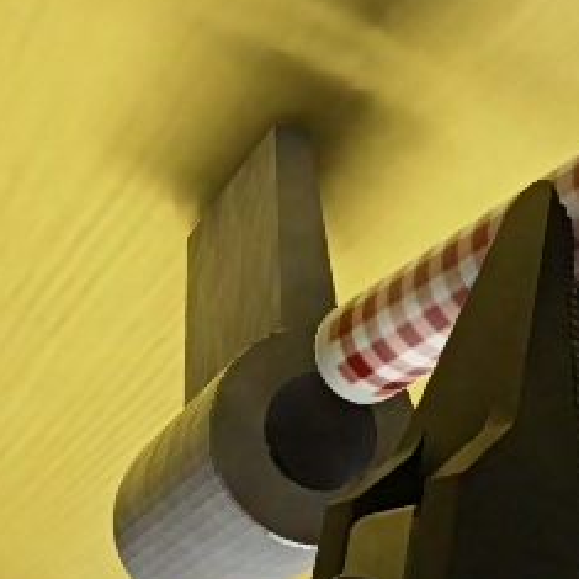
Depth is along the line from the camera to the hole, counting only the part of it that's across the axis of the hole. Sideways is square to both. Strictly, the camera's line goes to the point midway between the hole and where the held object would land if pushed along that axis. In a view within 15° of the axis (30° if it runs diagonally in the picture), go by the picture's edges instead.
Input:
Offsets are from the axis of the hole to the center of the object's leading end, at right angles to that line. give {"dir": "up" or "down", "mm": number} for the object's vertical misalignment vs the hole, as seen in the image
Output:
{"dir": "up", "mm": 5.3}
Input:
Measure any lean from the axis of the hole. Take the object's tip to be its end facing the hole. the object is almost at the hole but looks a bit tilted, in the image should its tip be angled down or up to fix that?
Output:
its tip should be angled down.
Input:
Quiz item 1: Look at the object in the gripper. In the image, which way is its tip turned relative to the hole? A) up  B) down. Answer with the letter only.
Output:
A
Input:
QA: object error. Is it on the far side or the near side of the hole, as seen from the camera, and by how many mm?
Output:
Far side, 3.1 mm
